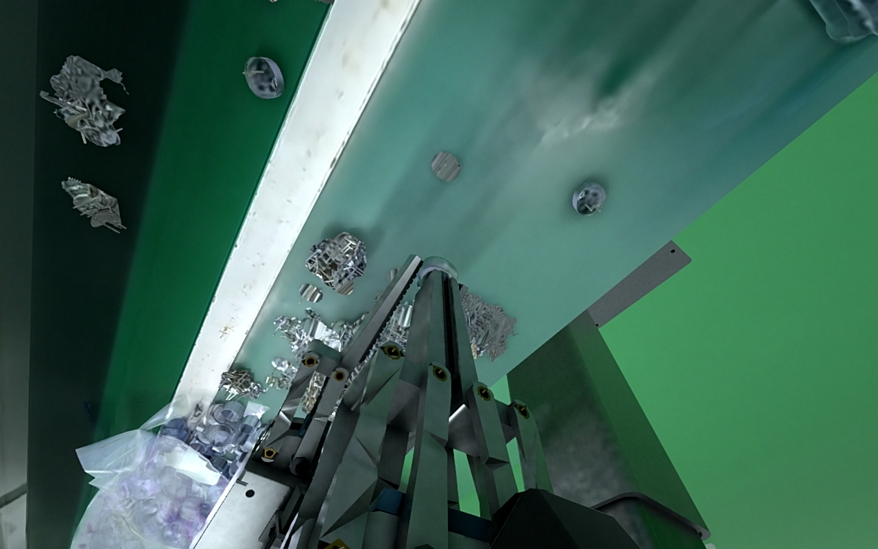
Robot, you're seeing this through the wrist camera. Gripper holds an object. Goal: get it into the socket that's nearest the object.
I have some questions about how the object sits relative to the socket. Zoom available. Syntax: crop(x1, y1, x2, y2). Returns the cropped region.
crop(390, 220, 490, 320)
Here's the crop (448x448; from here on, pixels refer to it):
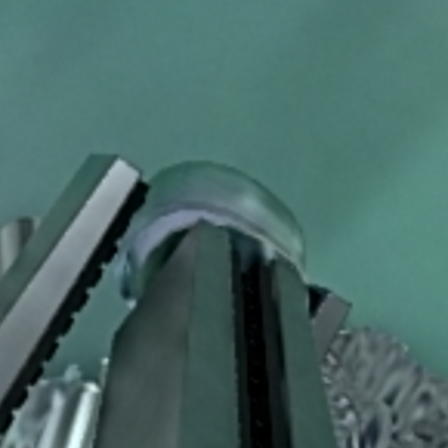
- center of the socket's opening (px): (208, 282)
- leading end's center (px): (223, 290)
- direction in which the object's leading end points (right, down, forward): [-0.02, -0.50, 0.87]
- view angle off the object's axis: 32°
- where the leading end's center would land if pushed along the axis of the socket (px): (223, 283)

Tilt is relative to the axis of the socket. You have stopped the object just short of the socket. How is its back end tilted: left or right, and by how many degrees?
Right, 4°

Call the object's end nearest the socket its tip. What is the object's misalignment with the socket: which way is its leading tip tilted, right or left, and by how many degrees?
Left, 4 degrees

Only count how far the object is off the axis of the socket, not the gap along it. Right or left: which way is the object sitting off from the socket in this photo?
right

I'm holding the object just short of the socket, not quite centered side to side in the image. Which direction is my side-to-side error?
Rightward.
